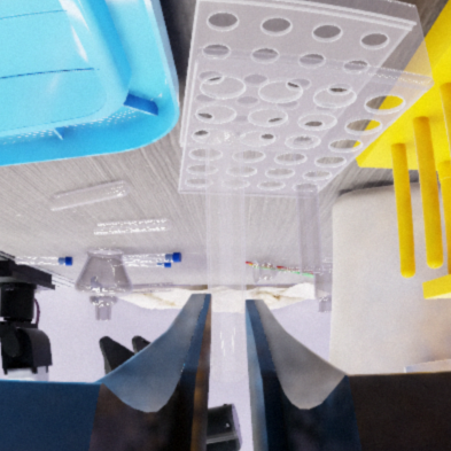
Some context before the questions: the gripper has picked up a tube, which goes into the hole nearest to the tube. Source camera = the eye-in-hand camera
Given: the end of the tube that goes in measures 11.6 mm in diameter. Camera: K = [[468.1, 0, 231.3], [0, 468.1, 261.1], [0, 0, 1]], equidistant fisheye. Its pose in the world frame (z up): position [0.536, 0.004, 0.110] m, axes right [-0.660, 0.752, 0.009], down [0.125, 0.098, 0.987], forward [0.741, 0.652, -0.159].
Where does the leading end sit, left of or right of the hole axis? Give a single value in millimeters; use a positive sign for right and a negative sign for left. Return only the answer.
0.2
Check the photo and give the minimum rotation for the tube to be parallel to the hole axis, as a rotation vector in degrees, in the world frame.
[10, -11, 0]
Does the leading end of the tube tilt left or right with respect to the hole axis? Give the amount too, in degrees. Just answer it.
Left, 1 deg
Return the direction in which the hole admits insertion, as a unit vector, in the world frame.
[0.00, 0.00, -1.00]
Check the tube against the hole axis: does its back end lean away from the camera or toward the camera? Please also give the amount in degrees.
Away, 15 deg
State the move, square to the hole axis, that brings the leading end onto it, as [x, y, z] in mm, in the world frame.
[-1.1, -1.3, 0.0]
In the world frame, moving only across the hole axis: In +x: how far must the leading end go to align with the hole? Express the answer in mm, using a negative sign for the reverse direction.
-1.1
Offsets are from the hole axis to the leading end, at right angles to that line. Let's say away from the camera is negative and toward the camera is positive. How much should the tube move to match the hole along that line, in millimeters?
+1.7 mm
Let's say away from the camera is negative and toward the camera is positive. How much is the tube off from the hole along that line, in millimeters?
-1.7 mm
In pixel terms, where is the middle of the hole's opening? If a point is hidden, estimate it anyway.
[222, 88]
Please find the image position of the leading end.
[223, 129]
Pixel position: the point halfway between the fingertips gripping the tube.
[227, 293]
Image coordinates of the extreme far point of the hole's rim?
[223, 98]
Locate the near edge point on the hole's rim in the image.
[222, 77]
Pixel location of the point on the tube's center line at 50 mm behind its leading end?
[226, 290]
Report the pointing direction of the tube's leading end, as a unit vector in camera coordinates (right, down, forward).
[-0.02, -0.99, -0.10]
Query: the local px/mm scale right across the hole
3.2
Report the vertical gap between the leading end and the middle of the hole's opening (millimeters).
13.7 mm
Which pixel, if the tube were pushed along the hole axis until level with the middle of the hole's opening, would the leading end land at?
[223, 90]
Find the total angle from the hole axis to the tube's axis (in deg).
15 deg
